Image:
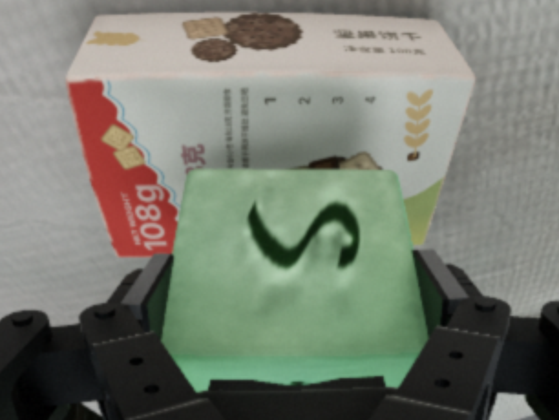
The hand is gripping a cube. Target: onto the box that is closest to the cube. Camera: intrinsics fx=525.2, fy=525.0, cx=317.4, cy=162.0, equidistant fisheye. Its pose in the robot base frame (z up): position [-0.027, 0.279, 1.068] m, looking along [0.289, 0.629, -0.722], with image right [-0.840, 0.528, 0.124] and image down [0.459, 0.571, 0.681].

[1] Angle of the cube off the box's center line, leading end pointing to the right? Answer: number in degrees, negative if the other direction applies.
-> 5
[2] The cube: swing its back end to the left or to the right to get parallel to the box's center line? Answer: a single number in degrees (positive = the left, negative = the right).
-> -5
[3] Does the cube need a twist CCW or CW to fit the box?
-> It needs a 2° twist CW.
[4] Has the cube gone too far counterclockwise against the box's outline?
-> Yes
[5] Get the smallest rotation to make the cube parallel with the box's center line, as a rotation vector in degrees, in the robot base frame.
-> [-3, -4, 0]
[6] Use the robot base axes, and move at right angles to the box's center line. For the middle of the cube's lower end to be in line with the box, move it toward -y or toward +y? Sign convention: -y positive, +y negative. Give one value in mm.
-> 7.7
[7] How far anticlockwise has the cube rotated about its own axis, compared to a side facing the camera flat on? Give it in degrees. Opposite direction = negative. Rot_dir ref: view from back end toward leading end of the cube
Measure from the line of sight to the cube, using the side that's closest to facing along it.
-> -1
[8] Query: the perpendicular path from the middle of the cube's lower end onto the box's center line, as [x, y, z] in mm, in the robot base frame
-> [1.8, -7.7, 0.0]
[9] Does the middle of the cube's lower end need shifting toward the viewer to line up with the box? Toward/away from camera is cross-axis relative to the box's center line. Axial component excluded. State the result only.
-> yes
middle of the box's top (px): [274, 179]
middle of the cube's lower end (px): [293, 233]
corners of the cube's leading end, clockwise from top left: [187, 166], [402, 167], [376, 283], [209, 283]
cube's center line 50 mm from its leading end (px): [296, 352]
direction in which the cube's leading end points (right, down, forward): [-0.04, -0.68, 0.74]
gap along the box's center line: 23.6 mm
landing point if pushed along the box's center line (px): [288, 188]
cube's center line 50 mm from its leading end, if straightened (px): [309, 352]
